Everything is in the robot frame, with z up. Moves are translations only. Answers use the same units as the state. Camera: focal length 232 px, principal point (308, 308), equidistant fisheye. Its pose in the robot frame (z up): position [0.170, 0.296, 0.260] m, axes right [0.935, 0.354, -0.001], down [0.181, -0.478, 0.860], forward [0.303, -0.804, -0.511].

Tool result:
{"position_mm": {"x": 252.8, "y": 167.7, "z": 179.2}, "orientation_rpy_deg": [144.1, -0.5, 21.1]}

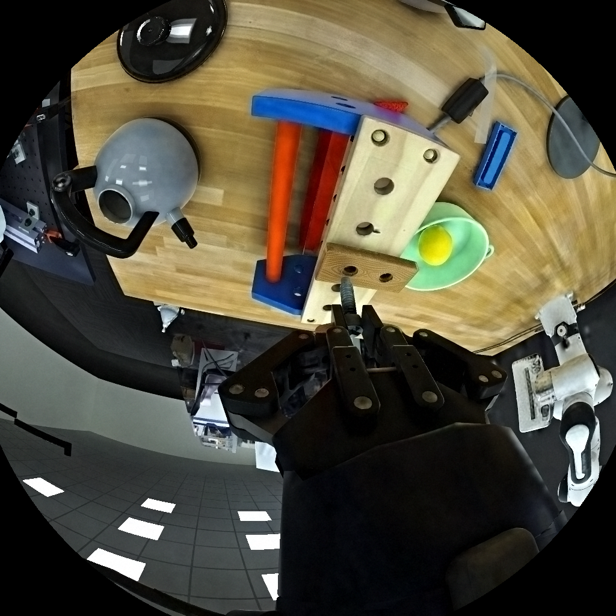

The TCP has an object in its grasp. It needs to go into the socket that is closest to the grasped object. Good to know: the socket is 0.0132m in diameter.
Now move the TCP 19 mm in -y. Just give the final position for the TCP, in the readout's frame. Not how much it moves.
{"x": 252.8, "y": 148.7, "z": 179.2}
